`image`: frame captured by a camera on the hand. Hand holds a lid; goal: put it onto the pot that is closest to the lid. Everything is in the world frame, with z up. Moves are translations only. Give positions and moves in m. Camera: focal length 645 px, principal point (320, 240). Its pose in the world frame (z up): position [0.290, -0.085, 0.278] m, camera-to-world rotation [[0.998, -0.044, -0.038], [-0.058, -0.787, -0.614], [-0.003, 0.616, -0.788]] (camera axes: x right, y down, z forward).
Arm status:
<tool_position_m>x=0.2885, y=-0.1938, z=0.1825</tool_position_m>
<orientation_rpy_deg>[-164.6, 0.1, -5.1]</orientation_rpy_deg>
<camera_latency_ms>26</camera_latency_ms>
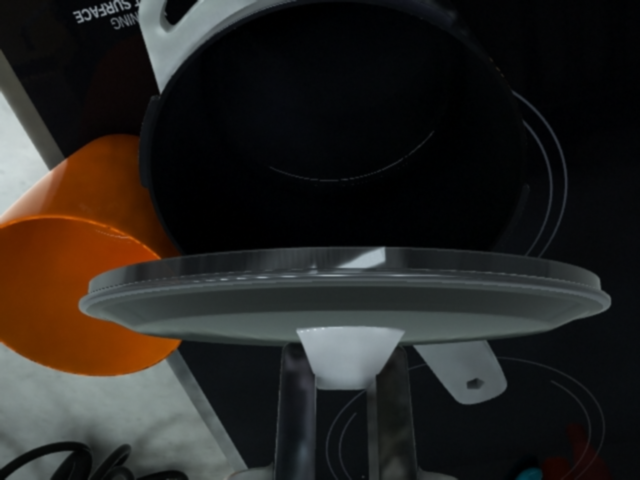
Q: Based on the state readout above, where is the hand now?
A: x=0.2885, y=-0.1938, z=0.1825
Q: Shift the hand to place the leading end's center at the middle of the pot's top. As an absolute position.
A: x=0.2878, y=-0.1999, z=0.1280
